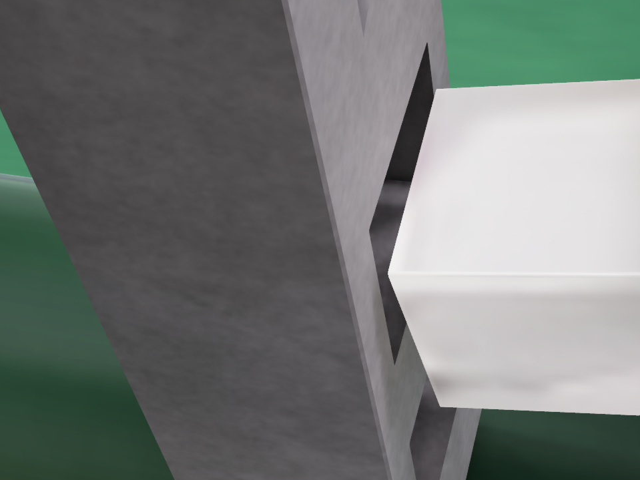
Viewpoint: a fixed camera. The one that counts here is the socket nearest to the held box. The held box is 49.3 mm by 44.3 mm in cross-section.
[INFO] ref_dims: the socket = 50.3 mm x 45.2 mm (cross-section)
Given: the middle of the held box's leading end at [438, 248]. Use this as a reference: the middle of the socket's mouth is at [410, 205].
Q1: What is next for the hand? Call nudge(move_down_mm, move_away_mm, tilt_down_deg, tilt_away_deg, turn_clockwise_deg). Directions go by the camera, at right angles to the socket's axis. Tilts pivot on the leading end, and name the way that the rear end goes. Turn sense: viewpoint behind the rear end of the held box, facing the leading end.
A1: nudge(-8.2, -1.9, 7, 6, -1)
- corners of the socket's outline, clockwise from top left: [427, 40], [444, 185], [394, 366], [368, 230]
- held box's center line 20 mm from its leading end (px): [534, 248]
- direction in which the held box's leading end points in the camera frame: [-0.92, 0.00, 0.38]
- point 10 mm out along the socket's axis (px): [458, 210]
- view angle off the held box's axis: 73 degrees
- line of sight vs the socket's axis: 78 degrees
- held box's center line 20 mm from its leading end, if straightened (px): [535, 259]
